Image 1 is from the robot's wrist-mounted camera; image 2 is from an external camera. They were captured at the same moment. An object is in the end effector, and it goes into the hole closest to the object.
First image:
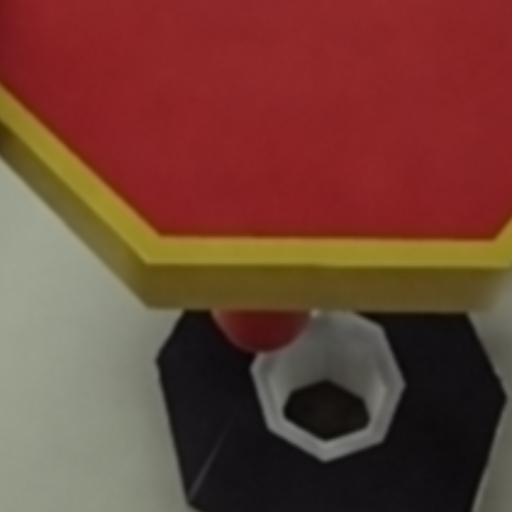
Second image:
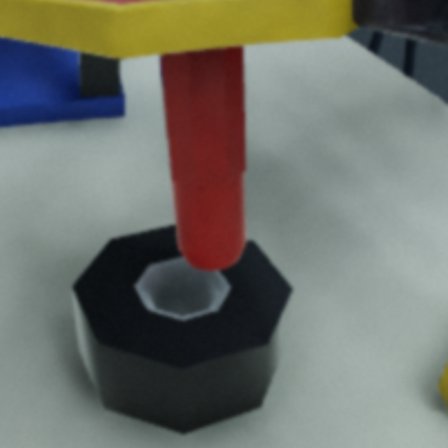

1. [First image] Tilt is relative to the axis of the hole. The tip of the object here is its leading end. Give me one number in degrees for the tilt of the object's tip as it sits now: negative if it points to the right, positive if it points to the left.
+5°
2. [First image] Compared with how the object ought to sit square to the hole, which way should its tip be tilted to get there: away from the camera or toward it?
Away from the camera
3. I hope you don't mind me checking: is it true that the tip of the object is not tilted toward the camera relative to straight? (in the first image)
No
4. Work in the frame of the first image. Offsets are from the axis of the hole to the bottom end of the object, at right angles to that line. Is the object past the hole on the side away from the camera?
Yes
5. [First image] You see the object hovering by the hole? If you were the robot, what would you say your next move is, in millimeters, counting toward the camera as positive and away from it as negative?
+1 mm
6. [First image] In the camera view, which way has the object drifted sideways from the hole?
To the left
